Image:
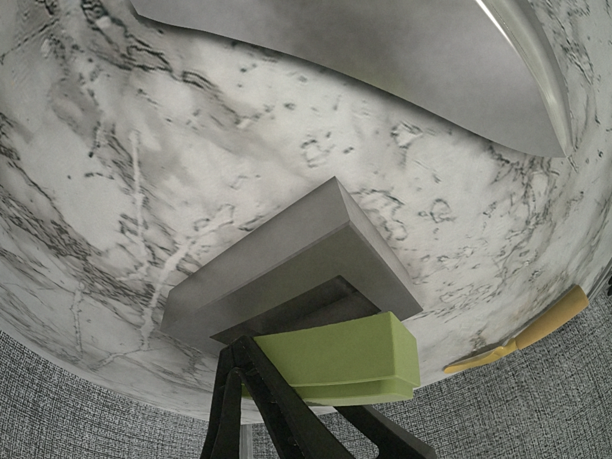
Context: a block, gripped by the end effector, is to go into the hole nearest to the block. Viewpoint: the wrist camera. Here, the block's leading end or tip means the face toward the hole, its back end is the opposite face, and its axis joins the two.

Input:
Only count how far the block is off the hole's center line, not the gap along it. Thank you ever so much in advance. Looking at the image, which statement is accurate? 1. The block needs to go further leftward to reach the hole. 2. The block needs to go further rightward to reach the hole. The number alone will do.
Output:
1
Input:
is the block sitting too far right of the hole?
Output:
yes
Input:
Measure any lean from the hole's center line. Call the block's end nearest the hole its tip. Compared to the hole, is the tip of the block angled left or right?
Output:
Right.
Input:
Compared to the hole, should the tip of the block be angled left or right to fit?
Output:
Left.
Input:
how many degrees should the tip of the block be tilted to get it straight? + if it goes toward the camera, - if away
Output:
-6°
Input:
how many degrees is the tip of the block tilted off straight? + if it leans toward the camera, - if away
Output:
+6°
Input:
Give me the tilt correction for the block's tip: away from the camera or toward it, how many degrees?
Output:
Away from the camera, 6°
